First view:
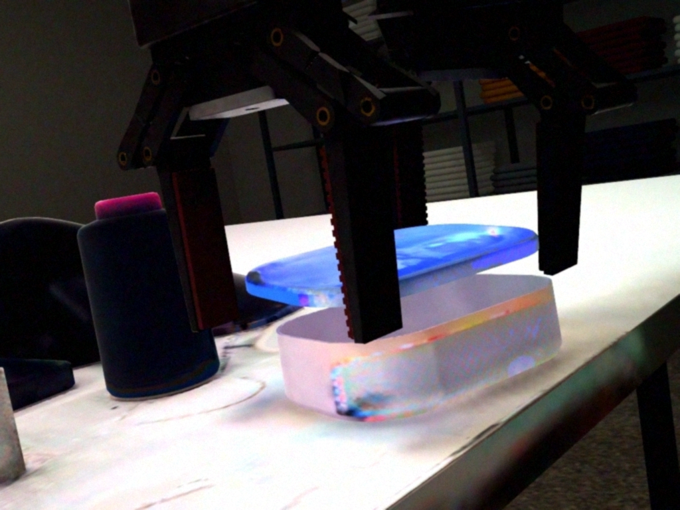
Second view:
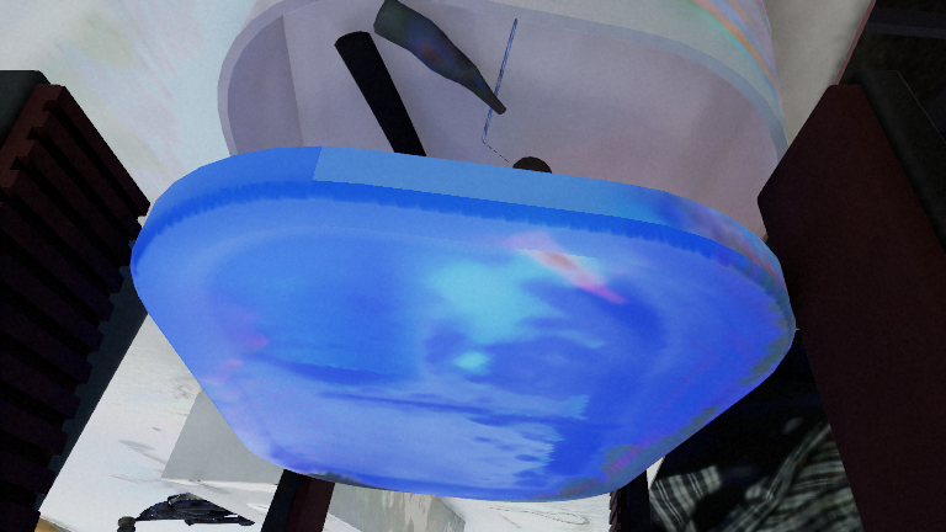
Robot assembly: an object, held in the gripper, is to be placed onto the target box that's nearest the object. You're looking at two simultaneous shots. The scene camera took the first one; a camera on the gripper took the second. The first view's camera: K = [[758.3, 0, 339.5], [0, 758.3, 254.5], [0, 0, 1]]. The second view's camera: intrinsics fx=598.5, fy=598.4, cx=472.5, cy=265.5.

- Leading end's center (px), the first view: (394, 265)
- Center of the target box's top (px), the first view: (415, 303)
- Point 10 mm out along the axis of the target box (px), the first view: (412, 283)
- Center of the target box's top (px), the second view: (471, 285)
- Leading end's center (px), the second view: (449, 389)
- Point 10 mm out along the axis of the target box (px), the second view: (464, 326)
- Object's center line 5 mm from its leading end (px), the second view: (447, 412)
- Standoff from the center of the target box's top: 20.4 mm
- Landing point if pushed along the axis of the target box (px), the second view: (465, 305)
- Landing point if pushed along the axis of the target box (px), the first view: (401, 307)
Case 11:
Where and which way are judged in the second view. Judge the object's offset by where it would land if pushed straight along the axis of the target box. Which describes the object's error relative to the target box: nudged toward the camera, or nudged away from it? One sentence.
It's nudged away from the camera.
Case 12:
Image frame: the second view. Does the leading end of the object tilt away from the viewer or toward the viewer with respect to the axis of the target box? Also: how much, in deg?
Toward, 1°
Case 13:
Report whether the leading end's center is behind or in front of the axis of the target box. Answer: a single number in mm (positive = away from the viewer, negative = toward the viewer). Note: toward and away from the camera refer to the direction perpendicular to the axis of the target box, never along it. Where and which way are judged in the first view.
-5.0
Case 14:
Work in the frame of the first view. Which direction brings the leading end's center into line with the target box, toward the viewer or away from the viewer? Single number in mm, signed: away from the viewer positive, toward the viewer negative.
+5.0
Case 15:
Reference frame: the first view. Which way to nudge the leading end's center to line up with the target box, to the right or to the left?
Right
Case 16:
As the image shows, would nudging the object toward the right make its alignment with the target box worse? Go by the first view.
No
